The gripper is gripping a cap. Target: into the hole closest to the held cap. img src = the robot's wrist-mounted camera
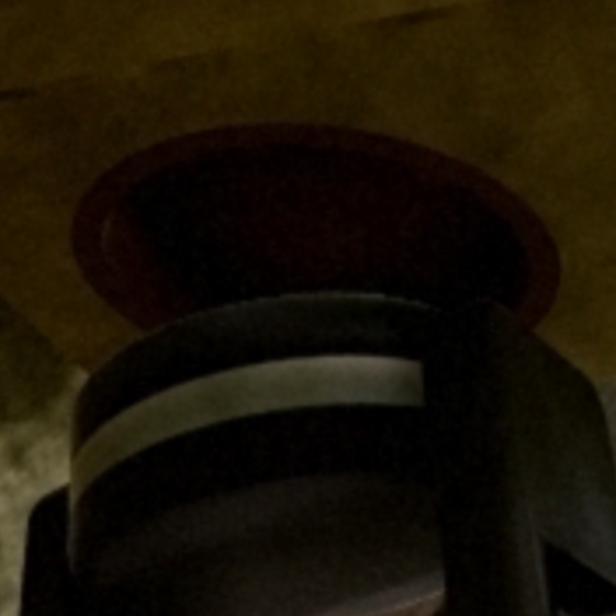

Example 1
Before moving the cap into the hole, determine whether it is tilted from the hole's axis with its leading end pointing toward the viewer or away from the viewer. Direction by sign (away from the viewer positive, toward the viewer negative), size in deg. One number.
2

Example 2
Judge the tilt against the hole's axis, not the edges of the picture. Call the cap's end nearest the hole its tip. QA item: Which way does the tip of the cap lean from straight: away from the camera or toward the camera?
The tip leans 2° away from the camera.

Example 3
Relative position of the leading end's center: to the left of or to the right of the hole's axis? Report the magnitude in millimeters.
1 mm left

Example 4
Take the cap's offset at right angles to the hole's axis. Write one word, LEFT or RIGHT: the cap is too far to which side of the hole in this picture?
LEFT

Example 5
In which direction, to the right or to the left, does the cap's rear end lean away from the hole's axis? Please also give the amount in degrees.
12° right

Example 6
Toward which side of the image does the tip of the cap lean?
Left
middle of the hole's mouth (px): (315, 272)
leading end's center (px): (290, 402)
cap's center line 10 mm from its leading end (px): (301, 505)
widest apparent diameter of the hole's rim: 428 px
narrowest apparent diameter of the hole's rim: 223 px
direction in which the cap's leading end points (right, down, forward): [-0.14, -0.76, 0.63]
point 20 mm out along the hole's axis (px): (293, 466)
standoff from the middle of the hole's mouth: 13 mm
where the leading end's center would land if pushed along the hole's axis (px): (305, 281)
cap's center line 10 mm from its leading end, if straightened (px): (278, 506)
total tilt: 12°
